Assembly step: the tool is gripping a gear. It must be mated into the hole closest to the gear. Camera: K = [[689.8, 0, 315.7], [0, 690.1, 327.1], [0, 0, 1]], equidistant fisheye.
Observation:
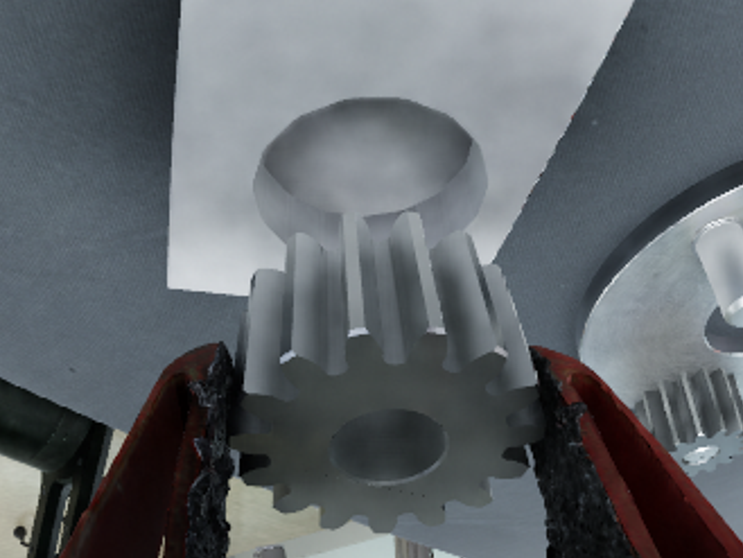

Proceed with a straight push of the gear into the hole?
Not yet. Swing the gear's back end 14° away from the viewer, pivoting on its leading end. Move the gear 0.9 mm to the right and 0.7 mm away from the viewer. Then slide it straight in.
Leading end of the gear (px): (376, 324)
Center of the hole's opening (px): (371, 191)
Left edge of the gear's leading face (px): (243, 336)
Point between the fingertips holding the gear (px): (377, 382)
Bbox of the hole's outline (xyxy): [254, 97, 486, 267]
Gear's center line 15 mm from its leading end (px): (383, 394)
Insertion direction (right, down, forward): [-0.01, -0.82, 0.57]
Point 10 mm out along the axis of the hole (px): (374, 231)
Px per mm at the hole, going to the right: 5.4
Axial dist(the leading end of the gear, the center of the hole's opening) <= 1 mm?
No
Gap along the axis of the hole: 30.4 mm
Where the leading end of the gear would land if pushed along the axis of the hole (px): (366, 189)
